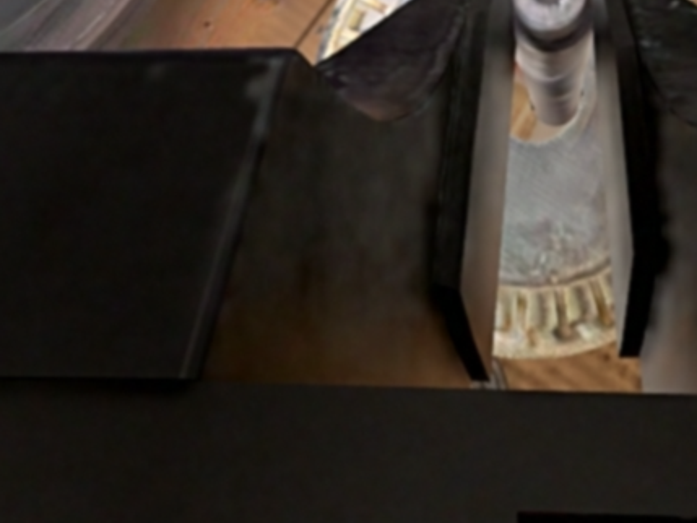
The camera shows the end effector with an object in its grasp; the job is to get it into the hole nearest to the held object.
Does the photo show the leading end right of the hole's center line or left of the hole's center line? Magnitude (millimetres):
right, 5.1 mm
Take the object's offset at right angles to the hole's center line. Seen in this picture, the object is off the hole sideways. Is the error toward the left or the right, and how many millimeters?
Toward the right, 5.1 mm
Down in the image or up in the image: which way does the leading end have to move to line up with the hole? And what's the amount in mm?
up, 2.9 mm
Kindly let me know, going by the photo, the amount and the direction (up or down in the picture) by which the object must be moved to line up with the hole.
Up, 2.9 mm
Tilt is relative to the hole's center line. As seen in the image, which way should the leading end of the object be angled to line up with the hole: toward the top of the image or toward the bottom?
top
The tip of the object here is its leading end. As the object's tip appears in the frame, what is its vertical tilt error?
Tip tilted down
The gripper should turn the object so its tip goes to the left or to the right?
So the tip goes to the left.
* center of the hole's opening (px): (535, 90)
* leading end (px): (555, 100)
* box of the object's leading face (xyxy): [530, 74, 580, 126]
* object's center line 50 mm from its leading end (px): (553, 66)
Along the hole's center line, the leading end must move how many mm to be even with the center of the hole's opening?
Hard to tell when looking along the axis: roughly 0 to 26 mm. A side view would settle it.
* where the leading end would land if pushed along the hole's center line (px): (553, 101)
